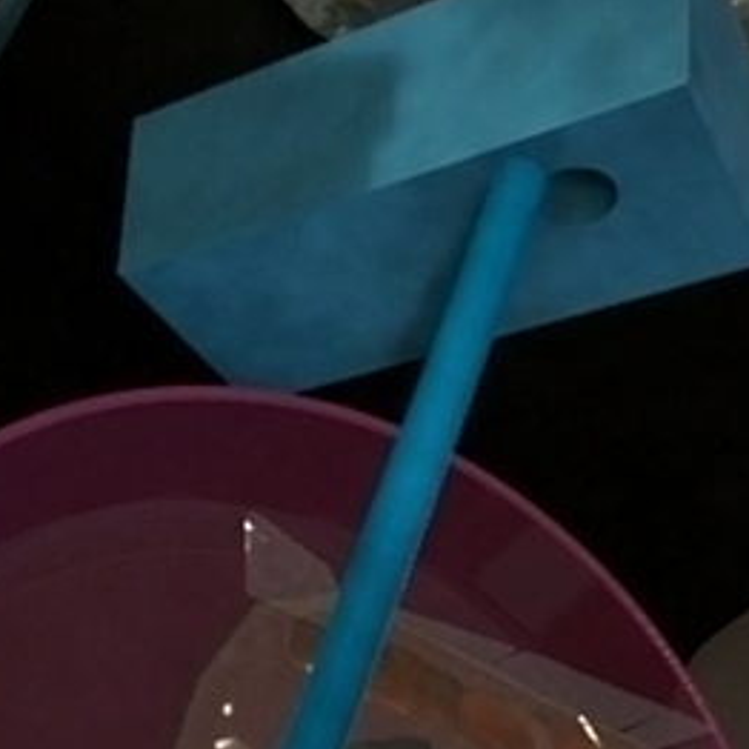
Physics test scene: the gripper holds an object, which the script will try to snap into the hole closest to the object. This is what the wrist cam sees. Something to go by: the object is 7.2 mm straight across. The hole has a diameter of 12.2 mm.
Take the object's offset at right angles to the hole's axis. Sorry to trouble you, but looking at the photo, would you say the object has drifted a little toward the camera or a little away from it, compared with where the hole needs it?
toward
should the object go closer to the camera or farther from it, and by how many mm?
farther from the camera, 9 mm
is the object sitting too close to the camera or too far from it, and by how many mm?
too close to the camera, 9 mm
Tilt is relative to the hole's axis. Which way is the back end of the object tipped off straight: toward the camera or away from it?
The back end is tipped toward the camera.
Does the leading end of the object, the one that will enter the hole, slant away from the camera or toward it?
away
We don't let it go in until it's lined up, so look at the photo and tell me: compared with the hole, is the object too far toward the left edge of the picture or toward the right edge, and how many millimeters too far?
Toward the left edge, 7 mm
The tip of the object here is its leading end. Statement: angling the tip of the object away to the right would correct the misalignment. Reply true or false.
false
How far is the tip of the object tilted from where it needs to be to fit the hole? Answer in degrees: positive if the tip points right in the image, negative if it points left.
+14°
